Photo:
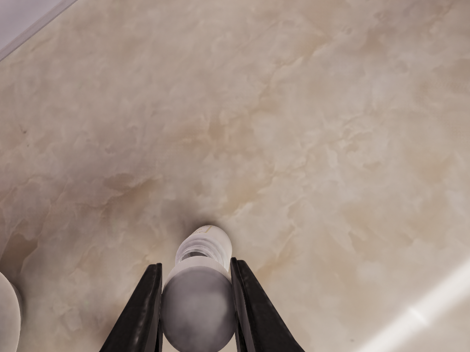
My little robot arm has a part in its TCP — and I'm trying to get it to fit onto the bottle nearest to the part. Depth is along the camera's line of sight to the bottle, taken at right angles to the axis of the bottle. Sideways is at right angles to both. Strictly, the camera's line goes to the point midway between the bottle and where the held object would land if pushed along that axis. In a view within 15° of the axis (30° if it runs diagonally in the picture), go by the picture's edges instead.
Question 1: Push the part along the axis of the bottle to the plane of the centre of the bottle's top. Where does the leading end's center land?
(211, 265)
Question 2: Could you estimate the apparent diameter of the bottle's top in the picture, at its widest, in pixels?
49 px
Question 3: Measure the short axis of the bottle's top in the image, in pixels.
43 px
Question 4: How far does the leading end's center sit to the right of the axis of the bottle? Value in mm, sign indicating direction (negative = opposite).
+5.5
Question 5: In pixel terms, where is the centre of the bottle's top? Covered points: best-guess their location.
(195, 273)
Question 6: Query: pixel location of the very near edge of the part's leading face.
(215, 259)
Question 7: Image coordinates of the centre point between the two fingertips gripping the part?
(197, 275)
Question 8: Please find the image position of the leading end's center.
(198, 294)
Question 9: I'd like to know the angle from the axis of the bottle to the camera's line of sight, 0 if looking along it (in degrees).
21°
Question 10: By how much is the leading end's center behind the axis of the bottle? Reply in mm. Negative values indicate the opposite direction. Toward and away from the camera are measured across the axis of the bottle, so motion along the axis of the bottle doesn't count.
-8.1
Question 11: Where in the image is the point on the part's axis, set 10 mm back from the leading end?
(199, 306)
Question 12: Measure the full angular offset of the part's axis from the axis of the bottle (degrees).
11°
